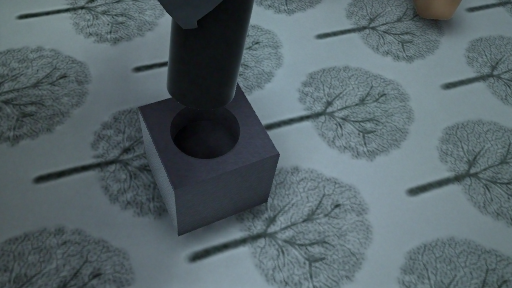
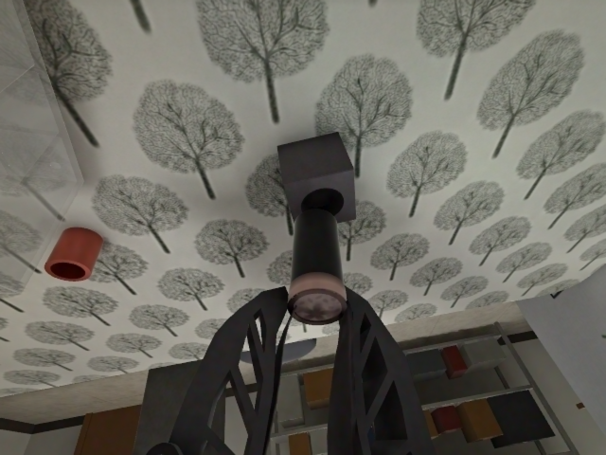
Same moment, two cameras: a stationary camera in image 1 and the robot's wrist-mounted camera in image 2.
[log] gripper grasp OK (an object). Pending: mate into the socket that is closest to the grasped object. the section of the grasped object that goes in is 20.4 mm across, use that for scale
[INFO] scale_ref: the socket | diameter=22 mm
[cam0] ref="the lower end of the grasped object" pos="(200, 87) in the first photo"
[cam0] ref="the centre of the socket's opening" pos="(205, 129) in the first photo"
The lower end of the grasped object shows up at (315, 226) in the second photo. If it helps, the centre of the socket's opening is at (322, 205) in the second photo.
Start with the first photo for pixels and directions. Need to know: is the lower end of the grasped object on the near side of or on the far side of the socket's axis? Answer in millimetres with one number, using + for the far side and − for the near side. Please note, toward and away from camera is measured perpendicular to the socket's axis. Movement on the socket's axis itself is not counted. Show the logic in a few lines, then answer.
The first photo: leading end at (200, 87), socket at (205, 129)
The second photo: leading end at (315, 226), socket at (322, 205)
Let g be the gap along the axis, d the offset away from the first photo's camera, and s the offset to the right in the first photo
s ≈ -1.5 mm
In the first photo it looks 12.5 mm out along the axis: 0.58 g + 0.81 d + 0.01 s = 12.5
In the second photo it looks 8.8 mm out along the axis: 0.71 g - 0.32 d - 0.63 s = 8.8
Solving: g = 13.6 mm, d = 5.7 mm
So: 5.7
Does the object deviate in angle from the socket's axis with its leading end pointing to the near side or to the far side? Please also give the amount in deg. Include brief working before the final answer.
Leading end at (200, 87)
20 mm back along its center line: (209, 29)
If it were straight, that would be at (201, 37)
The difference has a component of 9.9 px to the far side
At about 2.63 px/mm, that's 9.9 / 2.63 = 3.8 mm
Its tail end leans asin(3.8 / 20) = 11° that way, so its leading end points to the near side
So: Near side, 11°
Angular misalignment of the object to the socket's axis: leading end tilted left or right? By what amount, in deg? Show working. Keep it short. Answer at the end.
Leading end at (200, 87)
20 mm back along its center line: (209, 29)
If it were straight, that would be at (201, 37)
The difference has a component of 8.2 px right
At about 3.79 px/mm, that's 8.2 / 3.79 = 2.2 mm
Its tail end leans asin(2.2 / 20) = 6° that way, so its leading end points left
So: Left, 6°
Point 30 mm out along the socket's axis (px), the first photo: (206, 63)
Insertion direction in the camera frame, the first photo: [-0.10, 0.56, 0.82]
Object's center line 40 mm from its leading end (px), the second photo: (317, 295)
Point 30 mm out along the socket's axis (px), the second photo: (335, 252)
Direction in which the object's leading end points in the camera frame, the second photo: [0.02, -0.63, 0.77]
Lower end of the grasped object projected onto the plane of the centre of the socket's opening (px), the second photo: (311, 206)
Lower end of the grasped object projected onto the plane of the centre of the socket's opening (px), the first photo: (200, 115)
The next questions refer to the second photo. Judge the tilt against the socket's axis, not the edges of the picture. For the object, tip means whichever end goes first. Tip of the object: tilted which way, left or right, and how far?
7° to the right
